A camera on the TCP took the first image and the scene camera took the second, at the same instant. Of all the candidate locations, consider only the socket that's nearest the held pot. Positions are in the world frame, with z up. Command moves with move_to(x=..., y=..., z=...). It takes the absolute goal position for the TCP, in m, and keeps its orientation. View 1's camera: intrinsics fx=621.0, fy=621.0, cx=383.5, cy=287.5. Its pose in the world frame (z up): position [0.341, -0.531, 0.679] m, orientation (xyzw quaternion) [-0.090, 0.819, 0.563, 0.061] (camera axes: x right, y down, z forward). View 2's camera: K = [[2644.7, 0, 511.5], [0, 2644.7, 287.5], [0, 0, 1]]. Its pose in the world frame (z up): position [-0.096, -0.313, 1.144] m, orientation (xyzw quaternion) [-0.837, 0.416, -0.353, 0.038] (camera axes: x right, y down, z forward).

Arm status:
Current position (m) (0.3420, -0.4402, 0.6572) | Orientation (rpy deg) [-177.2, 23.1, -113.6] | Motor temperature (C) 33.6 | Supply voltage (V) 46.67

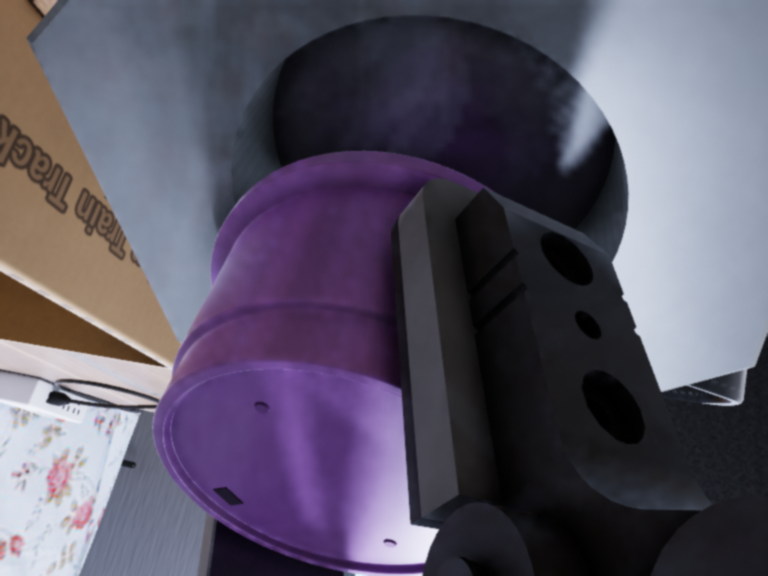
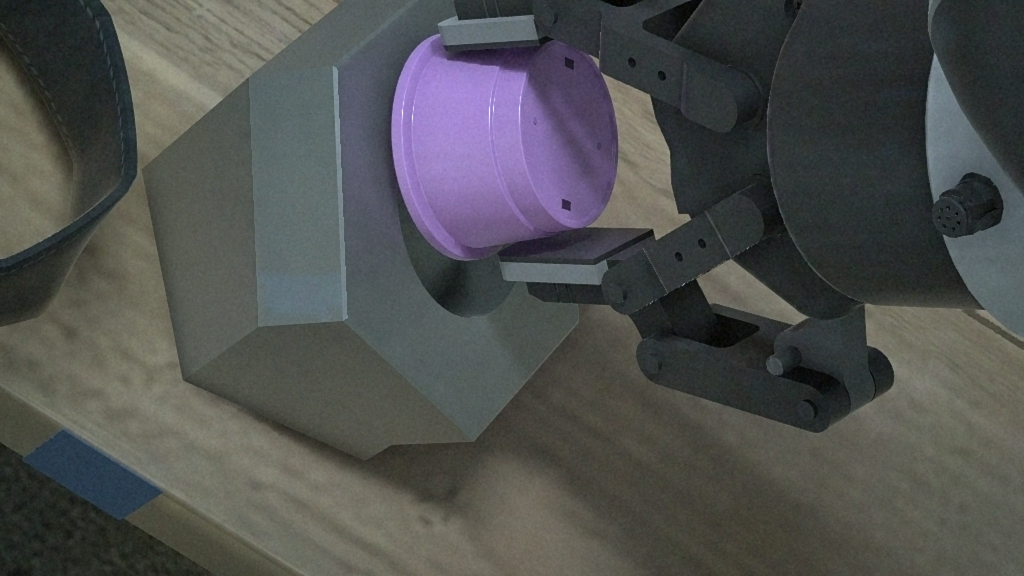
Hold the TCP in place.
move_to(x=0.3420, y=-0.4402, z=0.6572)
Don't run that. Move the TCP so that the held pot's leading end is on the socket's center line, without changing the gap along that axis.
move_to(x=0.3399, y=-0.4547, z=0.6502)
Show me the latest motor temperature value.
33.6 C
